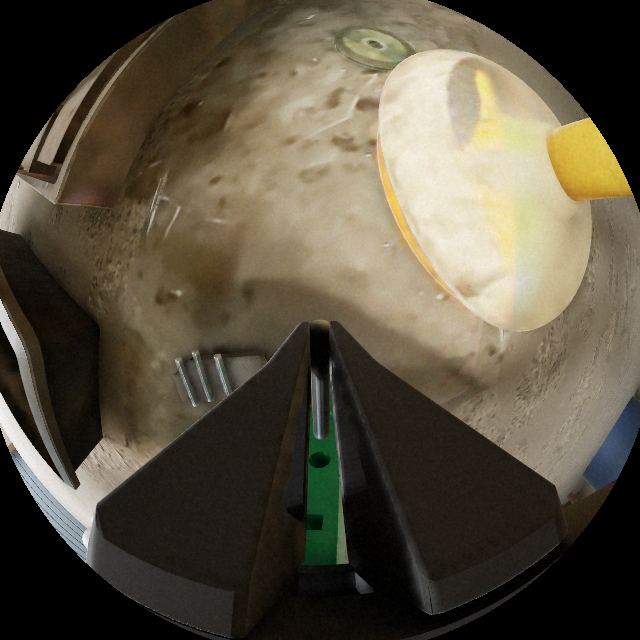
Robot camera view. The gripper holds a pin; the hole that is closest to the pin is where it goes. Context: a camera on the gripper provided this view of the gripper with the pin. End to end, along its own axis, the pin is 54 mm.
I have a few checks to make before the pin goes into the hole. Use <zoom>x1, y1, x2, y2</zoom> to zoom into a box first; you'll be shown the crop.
<zoom>230, 370, 370, 510</zoom>
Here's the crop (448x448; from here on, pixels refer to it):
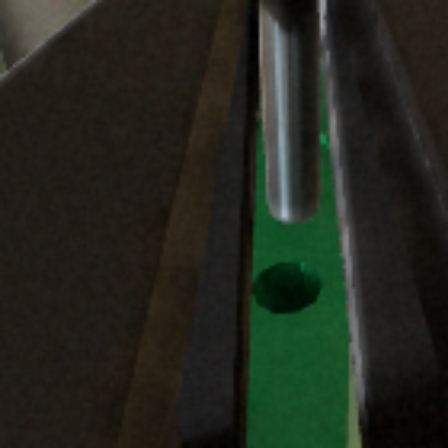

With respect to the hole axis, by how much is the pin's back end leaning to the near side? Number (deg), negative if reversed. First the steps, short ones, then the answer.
Leading end at (294, 211)
30 mm back along its center line: (289, 35)
If it were straight, that would be at (262, 35)
The difference has a component of 3.6 px to the near side
At about 4.13 px/mm, that's 3.6 / 4.13 = 0.9 mm
Its back end leans asin(0.9 / 30) = 2° that way, so its leading end points to the far side
Final answer: +2

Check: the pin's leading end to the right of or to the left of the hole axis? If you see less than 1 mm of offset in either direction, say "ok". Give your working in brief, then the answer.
Leading end at (294, 211), hole at (287, 286)
Gap along the axis ≈ 21.0 mm
Pushed straight in, it lands at (311, 300)
Its miss has a component of 20.9 px right
Scale that way ≈ 6.28 px/mm
Offset = 20.9 / 6.28 = 3.3 mm
Final answer: right

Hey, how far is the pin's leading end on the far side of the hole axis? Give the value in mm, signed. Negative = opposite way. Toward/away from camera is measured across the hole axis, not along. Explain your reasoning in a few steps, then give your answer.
Leading end at (294, 211), hole at (287, 286)
Gap along the axis ≈ 21.0 mm
Pushed straight in, it lands at (311, 300)
Its miss has a component of 17.6 px to the near side
Scale that way ≈ 4.54 px/mm
Offset = 17.6 / 4.54 = 3.9 mm
Final answer: -3.9

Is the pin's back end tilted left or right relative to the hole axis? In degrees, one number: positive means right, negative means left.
+6
